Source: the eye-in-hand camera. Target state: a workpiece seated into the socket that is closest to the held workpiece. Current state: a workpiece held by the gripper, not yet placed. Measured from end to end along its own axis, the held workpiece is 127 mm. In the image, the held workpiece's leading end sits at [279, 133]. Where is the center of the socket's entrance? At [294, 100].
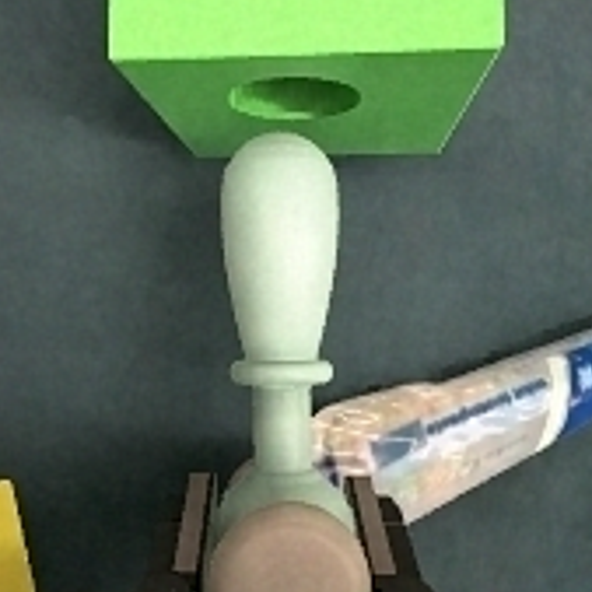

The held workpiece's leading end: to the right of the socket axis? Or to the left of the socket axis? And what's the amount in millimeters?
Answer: 4.0 mm left
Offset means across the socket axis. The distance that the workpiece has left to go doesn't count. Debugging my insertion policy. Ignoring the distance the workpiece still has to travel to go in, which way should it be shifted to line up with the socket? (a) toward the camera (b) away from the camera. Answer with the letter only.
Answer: a
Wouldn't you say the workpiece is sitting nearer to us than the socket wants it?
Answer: No
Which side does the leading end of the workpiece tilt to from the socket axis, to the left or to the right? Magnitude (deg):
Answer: 1° left
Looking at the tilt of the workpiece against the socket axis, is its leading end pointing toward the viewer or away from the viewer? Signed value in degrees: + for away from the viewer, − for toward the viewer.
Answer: 1
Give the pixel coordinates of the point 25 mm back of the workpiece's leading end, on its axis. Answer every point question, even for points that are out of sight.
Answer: [279, 221]
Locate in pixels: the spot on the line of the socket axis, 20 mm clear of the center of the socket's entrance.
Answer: [294, 179]
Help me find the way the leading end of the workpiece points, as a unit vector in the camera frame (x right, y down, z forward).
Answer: [-0.01, -0.99, 0.14]
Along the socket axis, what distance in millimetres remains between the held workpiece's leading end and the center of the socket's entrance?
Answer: 2.2 mm
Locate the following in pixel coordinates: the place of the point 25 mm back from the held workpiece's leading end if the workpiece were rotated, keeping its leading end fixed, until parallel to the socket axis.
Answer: [278, 221]
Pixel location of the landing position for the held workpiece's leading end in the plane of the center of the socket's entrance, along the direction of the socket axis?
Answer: [279, 126]
